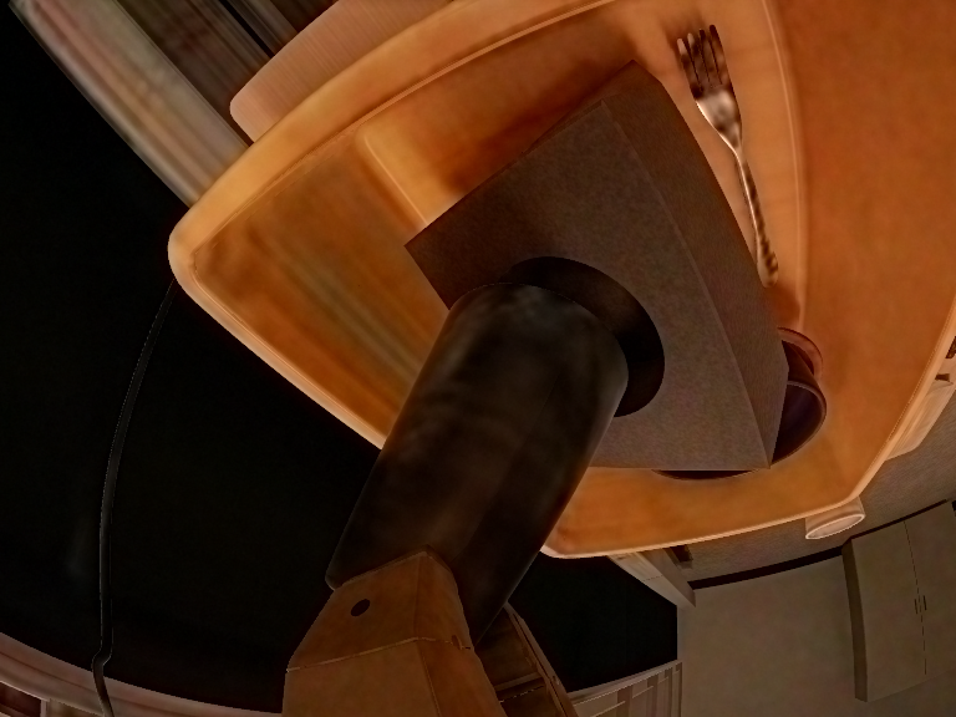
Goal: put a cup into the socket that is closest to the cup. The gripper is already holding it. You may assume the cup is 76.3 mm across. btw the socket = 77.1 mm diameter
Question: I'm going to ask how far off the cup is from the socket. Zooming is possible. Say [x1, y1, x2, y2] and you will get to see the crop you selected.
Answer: [240, 160, 680, 600]
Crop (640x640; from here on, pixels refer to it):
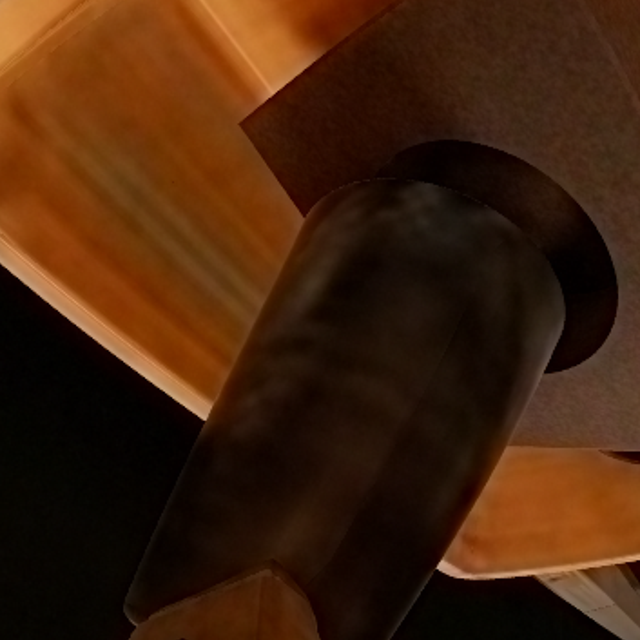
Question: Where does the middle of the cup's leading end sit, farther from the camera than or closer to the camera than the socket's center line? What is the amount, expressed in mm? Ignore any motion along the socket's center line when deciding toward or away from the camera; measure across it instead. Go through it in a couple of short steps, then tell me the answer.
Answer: Leading end at [426, 289], socket at [480, 269]
Gap along the axis ≈ 10.4 mm
Pushed straight in, it lands at [445, 267]
Its miss has a component of 21.3 px farther from the camera
Scale that way ≈ 2.41 px/mm
Offset = 21.3 / 2.41 = 8.8 mm
Answer: farther, 8.8 mm
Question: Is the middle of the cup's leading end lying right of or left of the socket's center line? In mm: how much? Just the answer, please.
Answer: left, 7.6 mm
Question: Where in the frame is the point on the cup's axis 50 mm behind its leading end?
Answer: [348, 447]
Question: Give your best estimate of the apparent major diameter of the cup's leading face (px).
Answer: 280 px
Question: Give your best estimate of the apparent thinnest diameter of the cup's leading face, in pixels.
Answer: 176 px
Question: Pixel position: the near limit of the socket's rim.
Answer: [556, 181]
